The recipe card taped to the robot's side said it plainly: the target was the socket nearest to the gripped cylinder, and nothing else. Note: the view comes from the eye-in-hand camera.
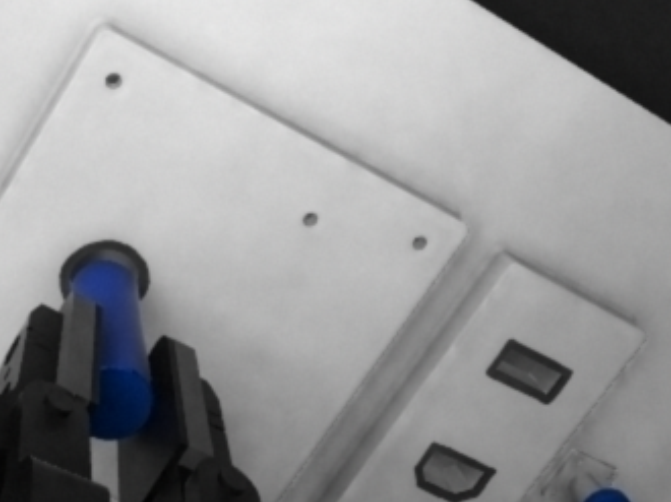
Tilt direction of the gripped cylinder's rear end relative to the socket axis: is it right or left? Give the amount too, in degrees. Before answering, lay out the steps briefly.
Leading end at (104,290)
30 mm back along its center line: (108,354)
If it were straight, that would be at (117,363)
The difference has a component of 7.1 px left
At about 4.75 px/mm, that's 7.1 / 4.75 = 1.5 mm
Its rear end leans asin(1.5 / 30) = 3° that way, so its leading end points right
So: Left, 3 degrees

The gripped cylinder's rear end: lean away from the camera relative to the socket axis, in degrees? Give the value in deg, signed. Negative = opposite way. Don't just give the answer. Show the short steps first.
Leading end at (104,290)
30 mm back along its center line: (108,354)
If it were straight, that would be at (117,363)
The difference has a component of 10.0 px towards the camera
At about 4.07 px/mm, that's 10.0 / 4.07 = 2.5 mm
Its rear end leans asin(2.5 / 30) = 5° that way, so its leading end points away from the camera
So: -5
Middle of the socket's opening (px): (103,280)
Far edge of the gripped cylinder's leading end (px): (109,321)
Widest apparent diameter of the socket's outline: 70 px
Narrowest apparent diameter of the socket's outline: 62 px
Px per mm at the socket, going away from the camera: 3.6
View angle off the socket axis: 30 degrees
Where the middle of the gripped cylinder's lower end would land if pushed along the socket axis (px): (102,282)
